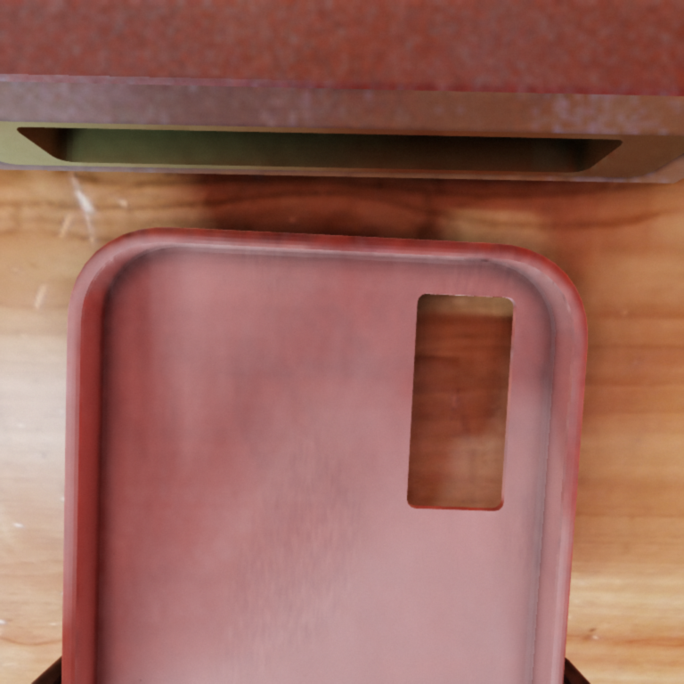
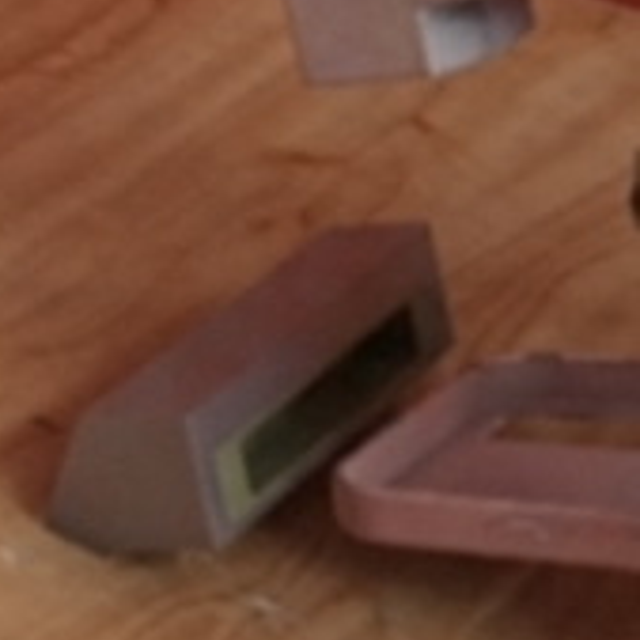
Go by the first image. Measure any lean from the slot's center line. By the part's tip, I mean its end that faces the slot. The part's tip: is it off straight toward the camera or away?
Toward, by 5.3°.
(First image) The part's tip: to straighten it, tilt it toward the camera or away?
Away, by 5.3°.
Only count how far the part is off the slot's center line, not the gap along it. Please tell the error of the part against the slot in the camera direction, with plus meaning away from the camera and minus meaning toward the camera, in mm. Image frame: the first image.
+10 mm
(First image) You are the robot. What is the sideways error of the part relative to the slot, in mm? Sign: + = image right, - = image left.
+2 mm
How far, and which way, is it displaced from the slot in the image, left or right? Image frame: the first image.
2 mm right
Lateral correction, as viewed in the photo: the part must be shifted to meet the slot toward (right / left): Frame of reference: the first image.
Left
